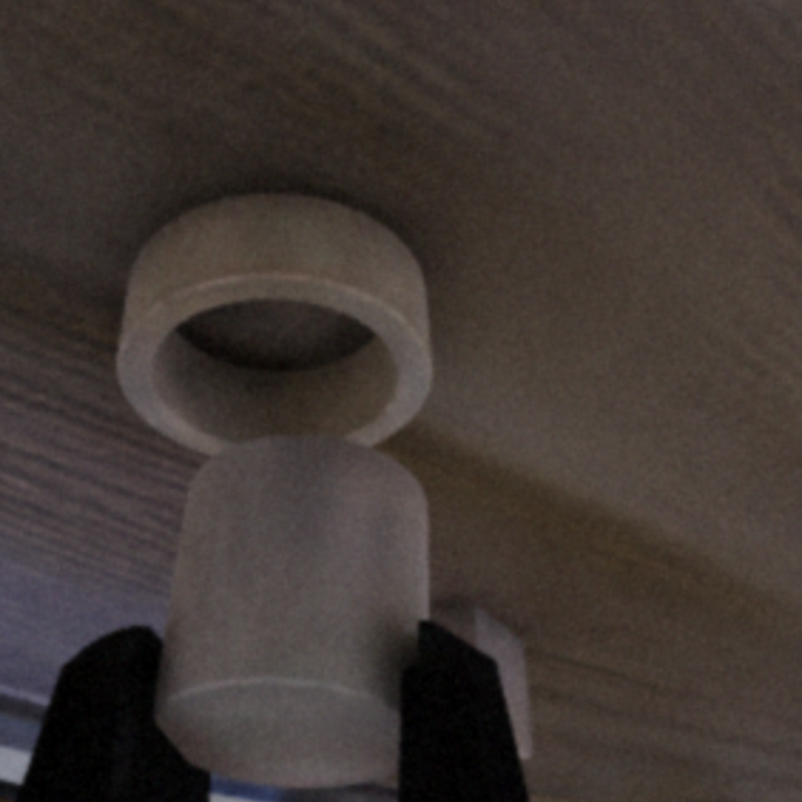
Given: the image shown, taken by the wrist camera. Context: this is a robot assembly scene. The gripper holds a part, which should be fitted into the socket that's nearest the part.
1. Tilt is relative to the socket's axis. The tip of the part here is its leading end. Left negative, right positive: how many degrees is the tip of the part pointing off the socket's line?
3°
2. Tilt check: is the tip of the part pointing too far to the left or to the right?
right
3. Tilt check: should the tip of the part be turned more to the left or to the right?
left
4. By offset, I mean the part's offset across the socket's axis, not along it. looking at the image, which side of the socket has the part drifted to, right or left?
right
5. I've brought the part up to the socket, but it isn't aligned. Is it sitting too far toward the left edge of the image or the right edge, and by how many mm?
The right edge, 4.6 mm
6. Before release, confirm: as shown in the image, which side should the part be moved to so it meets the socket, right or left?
Left
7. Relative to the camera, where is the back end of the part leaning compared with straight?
Toward the camera
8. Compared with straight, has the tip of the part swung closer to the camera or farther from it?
farther
